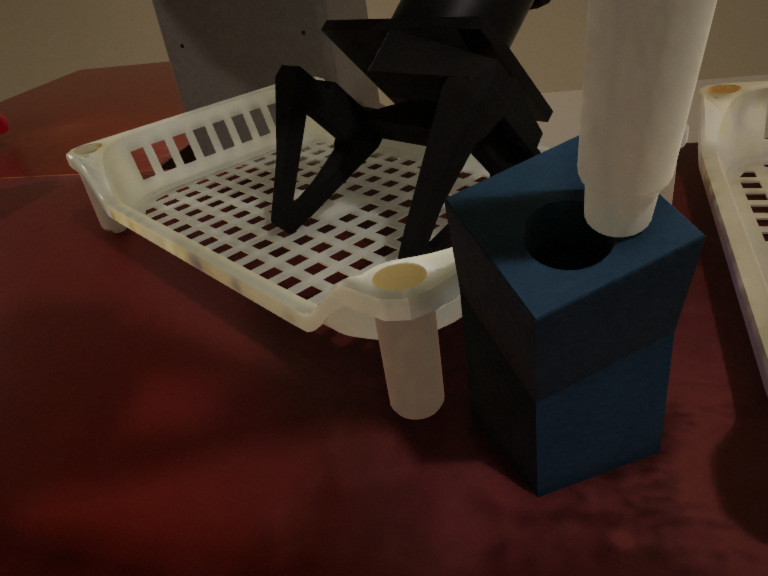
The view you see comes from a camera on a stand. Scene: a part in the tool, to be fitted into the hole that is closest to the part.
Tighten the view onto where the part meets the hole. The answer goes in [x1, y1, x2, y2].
[318, 0, 768, 450]
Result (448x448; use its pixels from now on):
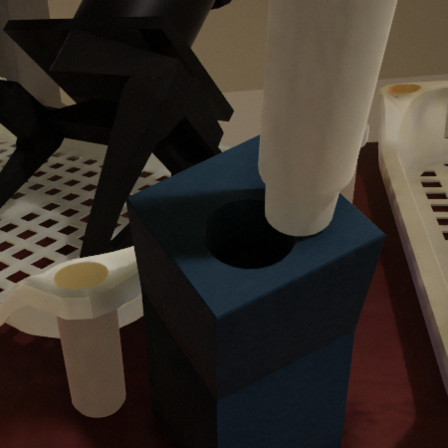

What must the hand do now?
Move the part 10 mm left and 6 mm closer to the camera. Then slide it straight in.

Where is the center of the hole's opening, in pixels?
(249,232)

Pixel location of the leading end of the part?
(298,211)

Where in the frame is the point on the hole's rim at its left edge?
(203,229)

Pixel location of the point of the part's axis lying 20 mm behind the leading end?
(308,146)

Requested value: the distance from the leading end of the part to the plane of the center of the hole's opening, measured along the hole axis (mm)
1

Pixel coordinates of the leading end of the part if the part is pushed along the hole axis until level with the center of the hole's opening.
(297,214)

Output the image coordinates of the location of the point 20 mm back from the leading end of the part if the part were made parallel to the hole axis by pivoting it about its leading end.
(308,145)
